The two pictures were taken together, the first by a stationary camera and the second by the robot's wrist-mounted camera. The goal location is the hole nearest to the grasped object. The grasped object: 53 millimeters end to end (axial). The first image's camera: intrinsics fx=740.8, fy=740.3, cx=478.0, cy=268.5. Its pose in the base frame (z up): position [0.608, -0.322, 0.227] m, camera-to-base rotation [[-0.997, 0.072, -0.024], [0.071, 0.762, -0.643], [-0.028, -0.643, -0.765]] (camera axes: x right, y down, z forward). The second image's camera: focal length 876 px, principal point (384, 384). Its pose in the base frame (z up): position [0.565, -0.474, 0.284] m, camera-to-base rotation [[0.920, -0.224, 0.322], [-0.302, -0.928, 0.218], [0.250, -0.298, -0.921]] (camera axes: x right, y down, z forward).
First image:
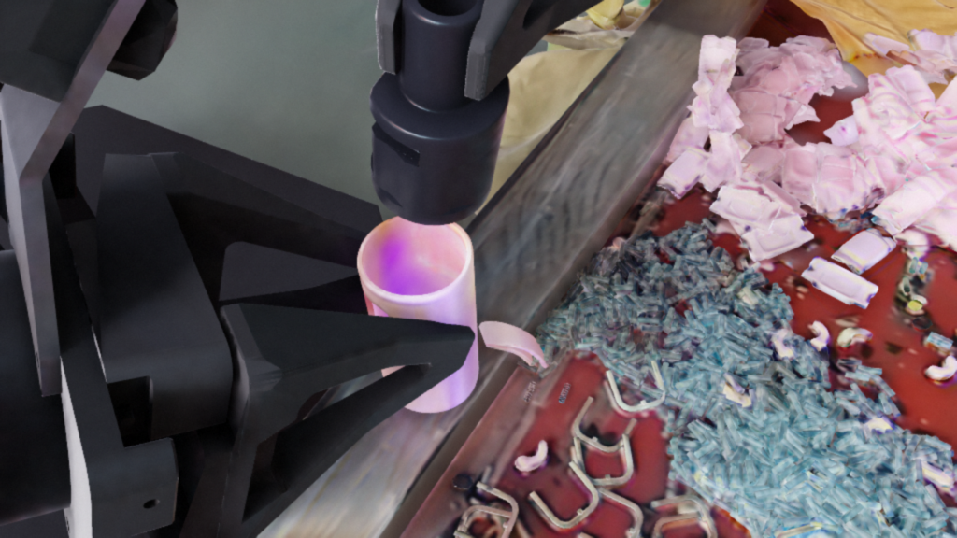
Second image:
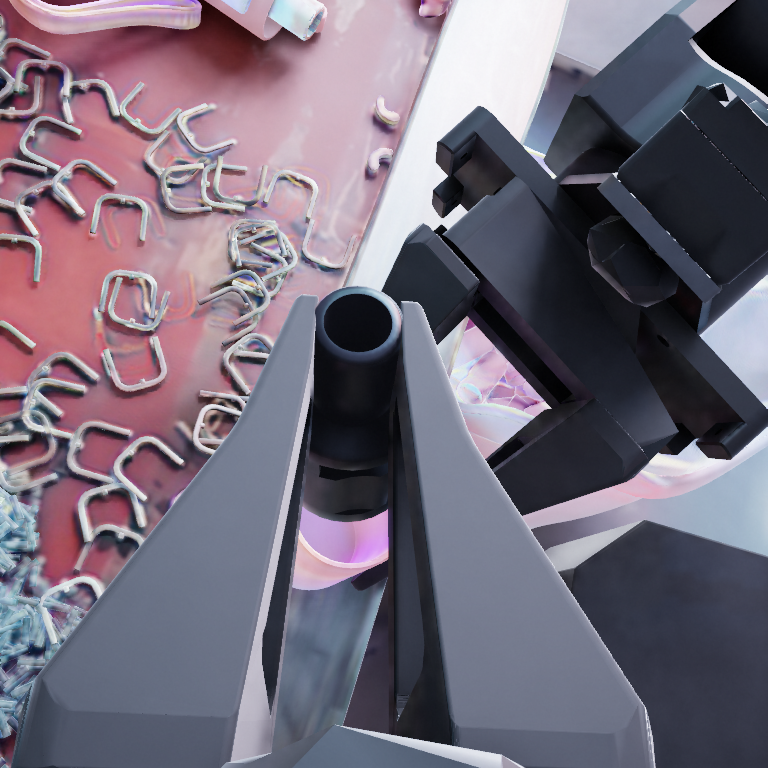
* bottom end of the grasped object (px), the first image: (432, 175)
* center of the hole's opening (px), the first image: (415, 253)
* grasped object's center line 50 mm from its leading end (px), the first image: (445, 5)
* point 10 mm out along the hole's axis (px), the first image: (411, 228)
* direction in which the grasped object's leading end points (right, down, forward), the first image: [-0.10, 0.46, 0.88]
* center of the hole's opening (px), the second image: (351, 504)
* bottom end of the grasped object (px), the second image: (346, 459)
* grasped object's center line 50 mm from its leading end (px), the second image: (357, 331)
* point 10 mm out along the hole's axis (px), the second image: (360, 497)
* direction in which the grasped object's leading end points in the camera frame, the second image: [-0.07, 0.47, 0.88]
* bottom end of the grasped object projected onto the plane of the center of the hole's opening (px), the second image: (317, 489)
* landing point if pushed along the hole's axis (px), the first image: (441, 268)
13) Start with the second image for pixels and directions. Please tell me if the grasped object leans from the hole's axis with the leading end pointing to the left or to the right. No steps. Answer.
right
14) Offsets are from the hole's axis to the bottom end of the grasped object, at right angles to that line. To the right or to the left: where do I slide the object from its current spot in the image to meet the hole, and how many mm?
To the right, 8 mm
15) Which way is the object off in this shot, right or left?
It's off to the left.
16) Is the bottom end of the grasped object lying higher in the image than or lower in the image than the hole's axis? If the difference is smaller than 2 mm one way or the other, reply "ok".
higher
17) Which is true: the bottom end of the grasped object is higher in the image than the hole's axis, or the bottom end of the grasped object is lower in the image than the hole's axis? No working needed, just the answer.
higher
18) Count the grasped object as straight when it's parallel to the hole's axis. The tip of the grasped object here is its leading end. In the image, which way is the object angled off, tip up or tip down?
Tip down
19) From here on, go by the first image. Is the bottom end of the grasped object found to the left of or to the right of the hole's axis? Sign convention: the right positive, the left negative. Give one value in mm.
6
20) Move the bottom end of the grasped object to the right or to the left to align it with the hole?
left
